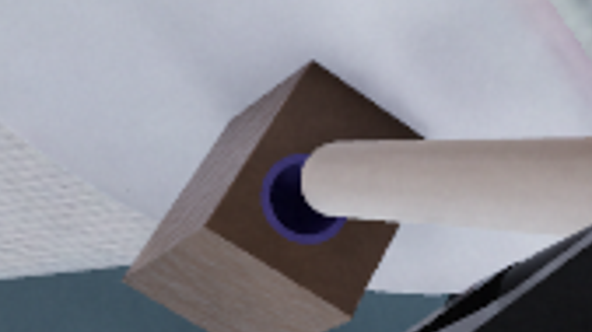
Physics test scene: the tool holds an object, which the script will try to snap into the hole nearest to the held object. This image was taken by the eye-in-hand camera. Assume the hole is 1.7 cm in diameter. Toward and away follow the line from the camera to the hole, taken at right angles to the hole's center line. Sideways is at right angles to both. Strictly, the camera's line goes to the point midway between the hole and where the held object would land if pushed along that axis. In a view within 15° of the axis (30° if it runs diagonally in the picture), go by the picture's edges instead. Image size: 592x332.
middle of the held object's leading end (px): [334, 178]
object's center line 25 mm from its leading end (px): [380, 180]
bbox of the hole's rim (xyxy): [269, 162, 341, 235]
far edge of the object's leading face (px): [365, 161]
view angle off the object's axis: 21°
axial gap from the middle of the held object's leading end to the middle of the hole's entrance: 18.1 mm
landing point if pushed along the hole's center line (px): [295, 201]
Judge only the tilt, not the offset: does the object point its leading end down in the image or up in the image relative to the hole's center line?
up
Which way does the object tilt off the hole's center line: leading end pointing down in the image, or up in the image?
up
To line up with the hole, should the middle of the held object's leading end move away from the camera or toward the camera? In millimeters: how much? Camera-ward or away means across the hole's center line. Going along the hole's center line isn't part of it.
2.7 mm away
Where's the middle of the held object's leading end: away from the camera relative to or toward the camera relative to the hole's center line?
toward
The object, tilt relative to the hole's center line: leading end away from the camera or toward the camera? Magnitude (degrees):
14° away
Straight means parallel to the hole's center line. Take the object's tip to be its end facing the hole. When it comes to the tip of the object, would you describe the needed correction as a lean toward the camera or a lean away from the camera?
Toward
